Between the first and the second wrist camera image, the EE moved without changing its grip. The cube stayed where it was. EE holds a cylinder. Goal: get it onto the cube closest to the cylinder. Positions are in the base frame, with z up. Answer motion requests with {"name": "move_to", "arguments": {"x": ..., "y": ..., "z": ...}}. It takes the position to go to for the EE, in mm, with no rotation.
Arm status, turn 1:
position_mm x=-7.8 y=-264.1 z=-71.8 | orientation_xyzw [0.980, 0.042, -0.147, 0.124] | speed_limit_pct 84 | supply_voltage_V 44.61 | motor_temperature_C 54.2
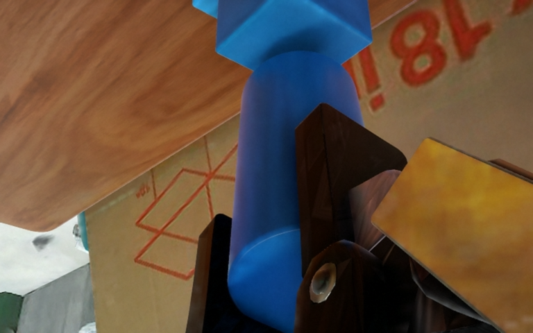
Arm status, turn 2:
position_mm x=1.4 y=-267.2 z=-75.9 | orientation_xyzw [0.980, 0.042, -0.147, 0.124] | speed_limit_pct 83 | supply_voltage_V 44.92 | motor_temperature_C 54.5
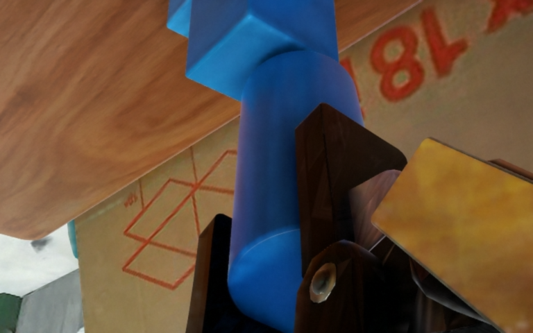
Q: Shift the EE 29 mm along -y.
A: {"name": "move_to", "arguments": {"x": 1.4, "y": -296.2, "z": -75.9}}
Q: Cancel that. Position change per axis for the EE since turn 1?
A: x=9.2 y=-3.1 z=-4.1
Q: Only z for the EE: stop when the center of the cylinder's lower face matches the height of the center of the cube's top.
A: {"name": "move_to", "arguments": {"x": 1.4, "y": -267.2, "z": -84.1}}
